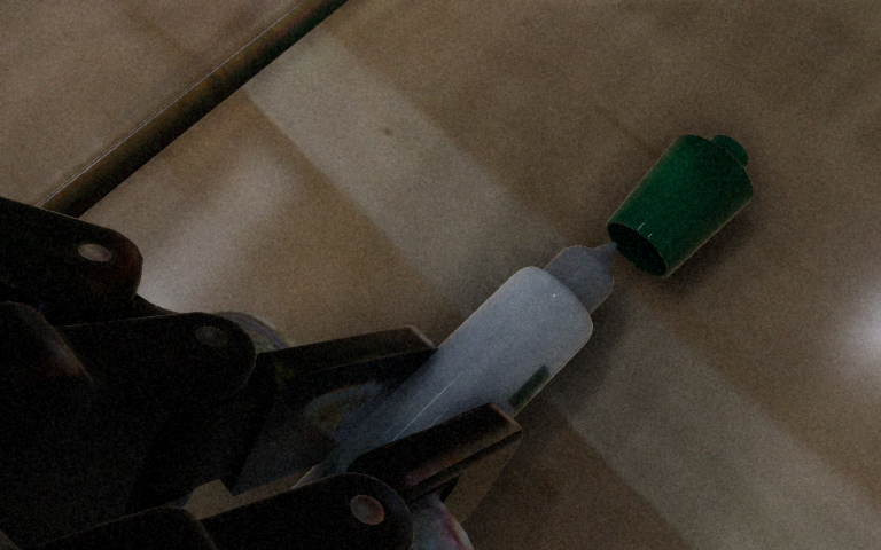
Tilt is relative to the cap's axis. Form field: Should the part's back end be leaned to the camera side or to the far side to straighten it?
The back end should be leaned 4° to the far side.

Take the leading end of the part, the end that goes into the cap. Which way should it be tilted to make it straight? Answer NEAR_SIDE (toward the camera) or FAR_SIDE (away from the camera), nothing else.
NEAR_SIDE

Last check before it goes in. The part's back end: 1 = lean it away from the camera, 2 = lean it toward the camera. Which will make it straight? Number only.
1

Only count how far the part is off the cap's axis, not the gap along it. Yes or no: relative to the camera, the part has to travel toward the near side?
No

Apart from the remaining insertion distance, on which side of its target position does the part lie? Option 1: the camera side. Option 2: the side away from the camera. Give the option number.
1

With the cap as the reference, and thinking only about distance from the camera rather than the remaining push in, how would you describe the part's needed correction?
Further from the camera

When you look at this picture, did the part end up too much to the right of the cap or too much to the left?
left
